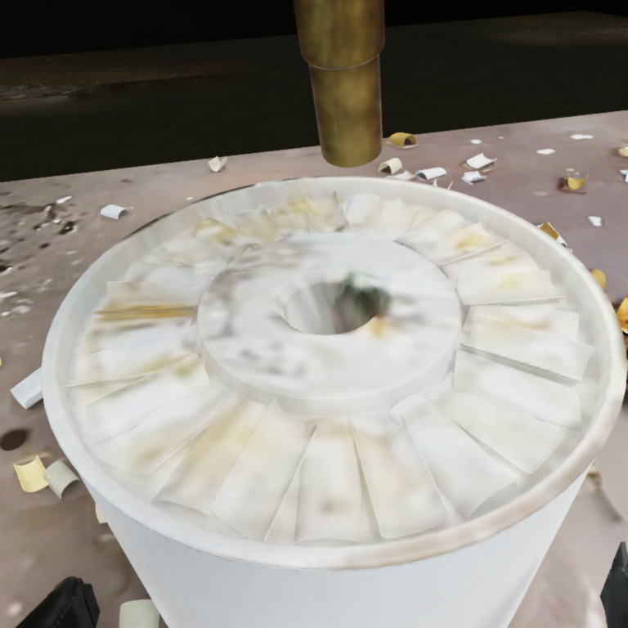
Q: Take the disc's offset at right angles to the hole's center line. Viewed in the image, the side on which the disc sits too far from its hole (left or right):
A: Right
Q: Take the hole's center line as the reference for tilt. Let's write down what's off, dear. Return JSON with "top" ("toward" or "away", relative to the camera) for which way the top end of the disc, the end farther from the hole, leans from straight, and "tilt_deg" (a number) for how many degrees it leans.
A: {"top": "toward", "tilt_deg": 12}
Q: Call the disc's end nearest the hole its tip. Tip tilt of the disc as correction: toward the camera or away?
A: As correction, the tip should be tilted 12° toward the camera.
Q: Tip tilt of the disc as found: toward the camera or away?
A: As found, the tip is tilted 12° away from the camera.
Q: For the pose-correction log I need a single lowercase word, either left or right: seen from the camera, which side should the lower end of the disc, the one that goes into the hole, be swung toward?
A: left
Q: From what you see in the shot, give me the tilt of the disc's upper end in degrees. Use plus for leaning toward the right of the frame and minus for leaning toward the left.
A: -5°
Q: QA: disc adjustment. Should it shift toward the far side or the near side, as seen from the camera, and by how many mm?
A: Near side, 7.8 mm
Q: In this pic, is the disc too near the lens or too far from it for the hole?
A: Too far
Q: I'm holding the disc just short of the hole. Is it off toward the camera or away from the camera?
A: It's off away from the camera.
